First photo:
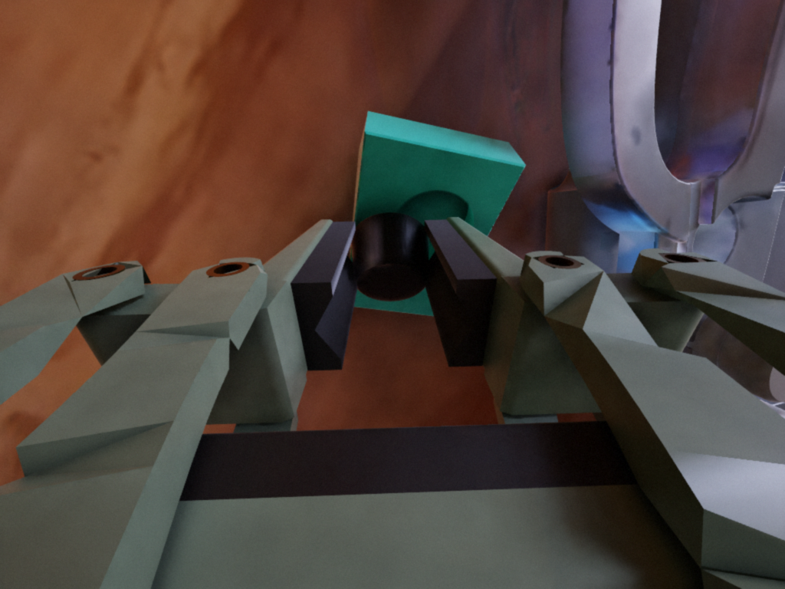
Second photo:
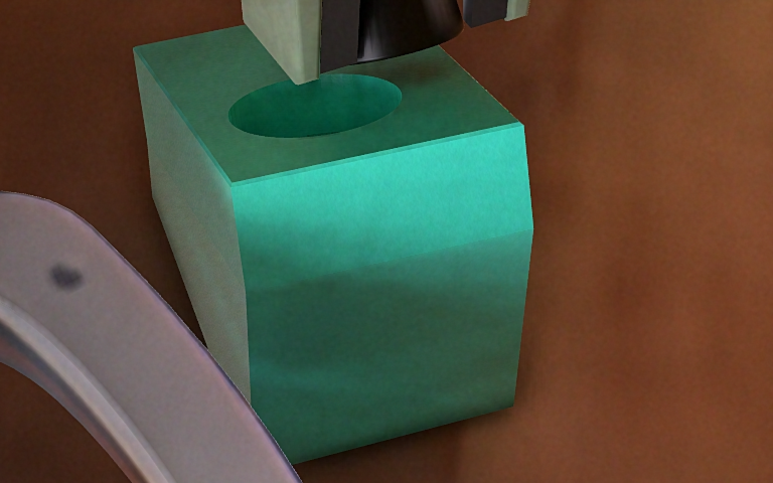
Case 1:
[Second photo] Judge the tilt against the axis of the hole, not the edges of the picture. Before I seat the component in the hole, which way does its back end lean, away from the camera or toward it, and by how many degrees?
Away from the camera, by 10 degrees.
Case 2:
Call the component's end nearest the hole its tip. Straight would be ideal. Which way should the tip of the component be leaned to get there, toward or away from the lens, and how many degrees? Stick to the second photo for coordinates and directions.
Away from the lens, 10°
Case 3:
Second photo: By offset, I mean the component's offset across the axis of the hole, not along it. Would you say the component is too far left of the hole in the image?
No
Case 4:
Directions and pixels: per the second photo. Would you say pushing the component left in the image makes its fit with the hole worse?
No
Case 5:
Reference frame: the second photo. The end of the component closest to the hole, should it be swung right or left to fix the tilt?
It should be swung left.
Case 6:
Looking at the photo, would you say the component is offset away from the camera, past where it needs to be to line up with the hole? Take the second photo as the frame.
Yes
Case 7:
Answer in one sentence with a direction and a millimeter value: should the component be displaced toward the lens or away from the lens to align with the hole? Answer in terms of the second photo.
It should be displaced 7.3 mm toward the lens.
